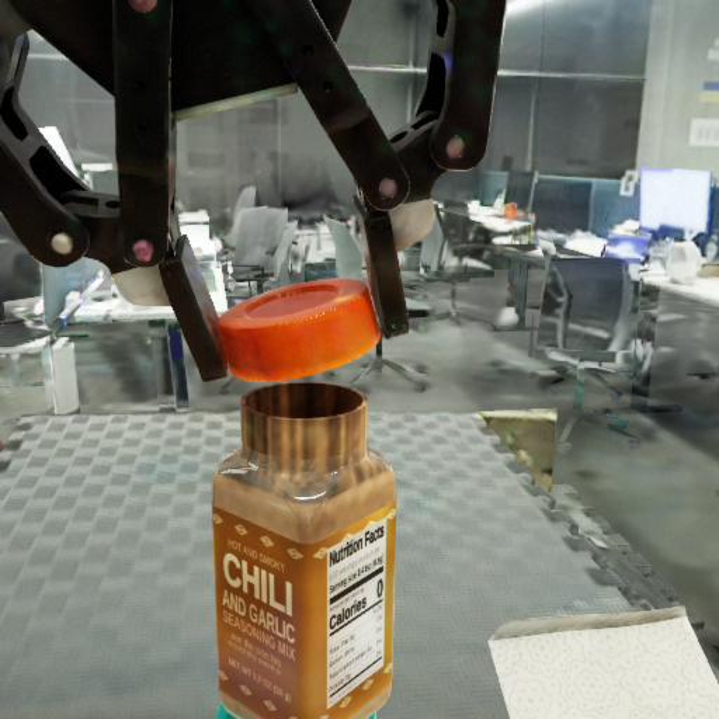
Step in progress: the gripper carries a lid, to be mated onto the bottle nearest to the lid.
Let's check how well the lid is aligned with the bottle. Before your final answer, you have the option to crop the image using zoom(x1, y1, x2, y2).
zoom(190, 250, 450, 510)
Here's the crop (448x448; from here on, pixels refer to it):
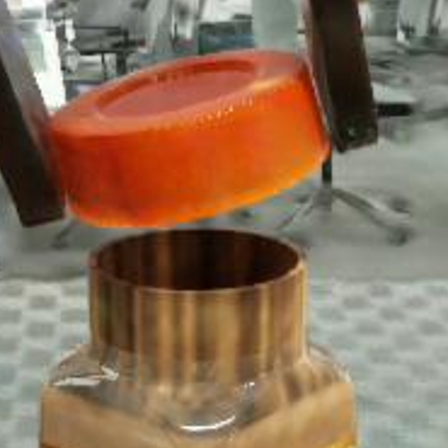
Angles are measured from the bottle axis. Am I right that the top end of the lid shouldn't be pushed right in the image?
No
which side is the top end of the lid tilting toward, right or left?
left
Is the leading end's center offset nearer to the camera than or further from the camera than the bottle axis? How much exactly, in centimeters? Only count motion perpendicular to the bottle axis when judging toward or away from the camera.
0.05 cm further
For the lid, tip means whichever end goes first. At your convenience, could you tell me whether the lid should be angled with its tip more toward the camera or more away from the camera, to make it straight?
Toward
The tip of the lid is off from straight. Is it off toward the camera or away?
away
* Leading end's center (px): (199, 174)
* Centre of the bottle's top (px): (198, 257)
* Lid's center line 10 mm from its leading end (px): (185, 118)
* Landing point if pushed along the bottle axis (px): (199, 256)
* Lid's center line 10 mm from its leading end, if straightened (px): (199, 115)
